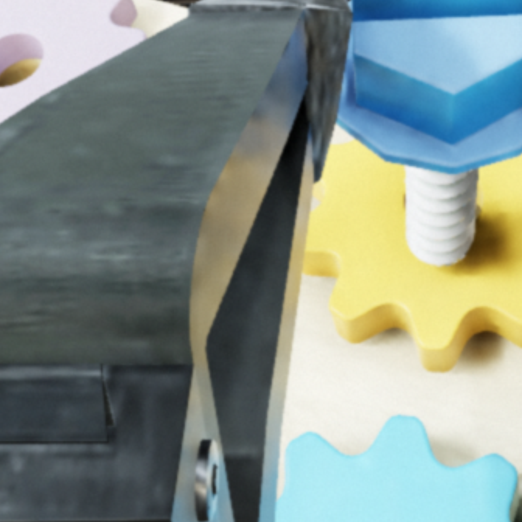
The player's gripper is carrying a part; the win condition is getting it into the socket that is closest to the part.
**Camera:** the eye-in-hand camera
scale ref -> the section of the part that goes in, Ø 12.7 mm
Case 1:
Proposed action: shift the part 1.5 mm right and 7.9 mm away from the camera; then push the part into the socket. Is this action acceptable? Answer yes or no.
No. Swing the part's rear end 5° left, pivoting on its leading end. Then make that move, and push it straight in.
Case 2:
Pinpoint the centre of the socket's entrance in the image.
(443, 198)
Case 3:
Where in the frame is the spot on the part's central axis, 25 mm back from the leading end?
(442, 152)
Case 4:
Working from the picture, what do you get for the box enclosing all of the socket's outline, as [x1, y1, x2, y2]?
[404, 165, 482, 234]
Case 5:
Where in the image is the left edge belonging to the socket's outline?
(404, 204)
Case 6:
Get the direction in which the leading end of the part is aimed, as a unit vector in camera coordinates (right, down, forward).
[0.02, 0.65, 0.76]
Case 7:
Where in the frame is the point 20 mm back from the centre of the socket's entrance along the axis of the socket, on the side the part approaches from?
(433, 133)
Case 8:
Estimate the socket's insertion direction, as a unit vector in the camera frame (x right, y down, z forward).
[0.11, 0.65, 0.75]
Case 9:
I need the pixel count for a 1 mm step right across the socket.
5.9
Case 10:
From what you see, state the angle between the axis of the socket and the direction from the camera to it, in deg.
31
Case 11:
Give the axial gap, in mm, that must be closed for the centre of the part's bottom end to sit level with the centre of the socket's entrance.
1.7 mm
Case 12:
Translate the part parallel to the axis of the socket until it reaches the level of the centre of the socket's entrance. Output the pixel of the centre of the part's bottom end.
(441, 240)
